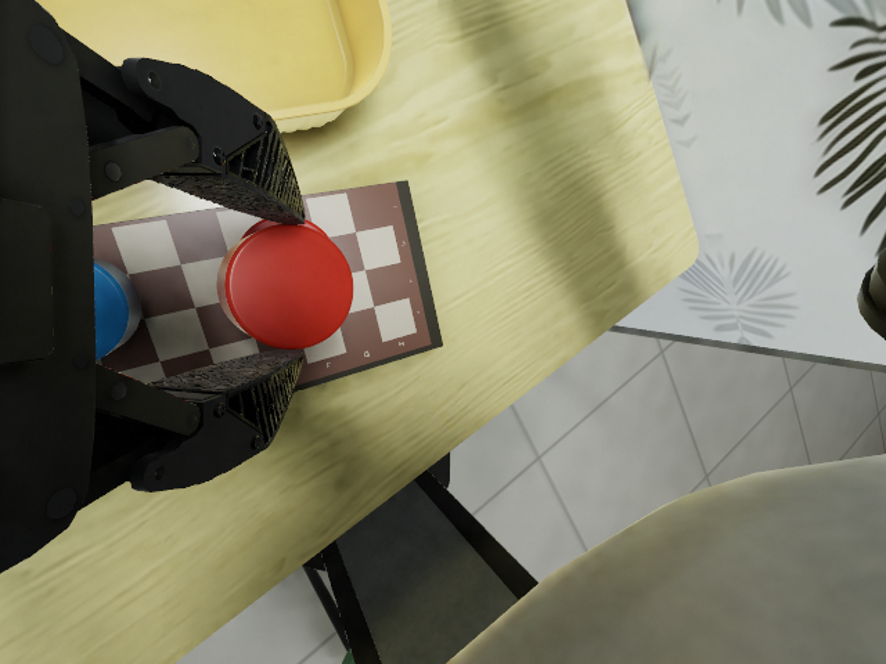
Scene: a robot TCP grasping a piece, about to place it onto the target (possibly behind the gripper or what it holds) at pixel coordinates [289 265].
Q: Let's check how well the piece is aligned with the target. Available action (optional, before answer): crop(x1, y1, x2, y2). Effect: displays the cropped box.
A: crop(100, 160, 370, 430)
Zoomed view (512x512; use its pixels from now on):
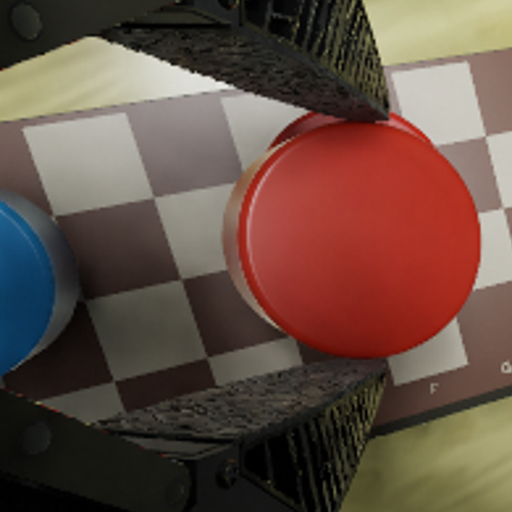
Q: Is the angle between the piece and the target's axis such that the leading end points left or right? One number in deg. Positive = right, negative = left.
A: -8
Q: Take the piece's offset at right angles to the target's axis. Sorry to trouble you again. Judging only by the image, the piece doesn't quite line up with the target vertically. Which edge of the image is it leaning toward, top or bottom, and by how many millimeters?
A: Bottom, 11 mm
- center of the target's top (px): (360, 199)
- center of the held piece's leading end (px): (335, 239)
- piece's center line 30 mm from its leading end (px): (363, 241)
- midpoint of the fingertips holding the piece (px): (376, 242)
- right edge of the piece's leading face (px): (435, 238)
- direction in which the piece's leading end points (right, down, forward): [-0.54, -0.10, 0.84]
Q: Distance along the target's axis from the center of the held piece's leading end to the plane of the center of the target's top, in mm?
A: Unclear when looking along the axis: probably 0 to 22 mm. A look from the side would settle it.
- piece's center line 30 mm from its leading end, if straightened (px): (345, 242)
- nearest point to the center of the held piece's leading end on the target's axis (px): (367, 198)
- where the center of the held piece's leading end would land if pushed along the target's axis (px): (329, 238)
